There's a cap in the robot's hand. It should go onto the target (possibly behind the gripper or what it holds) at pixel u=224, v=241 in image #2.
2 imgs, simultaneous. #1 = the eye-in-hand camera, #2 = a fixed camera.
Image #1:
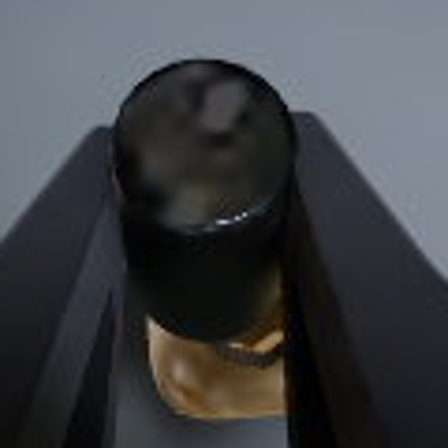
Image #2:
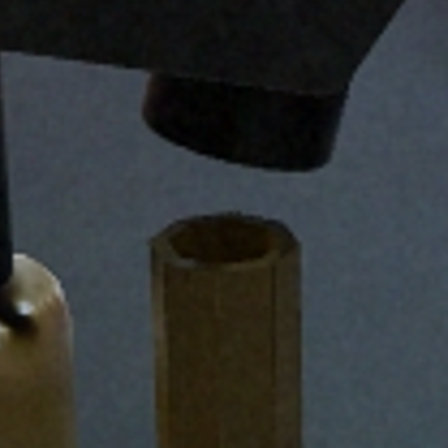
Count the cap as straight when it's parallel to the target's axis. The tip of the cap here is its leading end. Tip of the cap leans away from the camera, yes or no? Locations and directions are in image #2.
No
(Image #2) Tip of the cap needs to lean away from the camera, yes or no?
Yes
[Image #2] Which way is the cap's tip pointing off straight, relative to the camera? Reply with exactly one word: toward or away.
toward
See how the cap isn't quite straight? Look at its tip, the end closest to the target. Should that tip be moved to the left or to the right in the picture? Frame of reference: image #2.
Right
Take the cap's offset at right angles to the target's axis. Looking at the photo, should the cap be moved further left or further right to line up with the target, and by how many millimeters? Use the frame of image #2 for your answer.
Further left, 1.0 mm
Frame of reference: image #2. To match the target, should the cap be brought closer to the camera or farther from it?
Closer
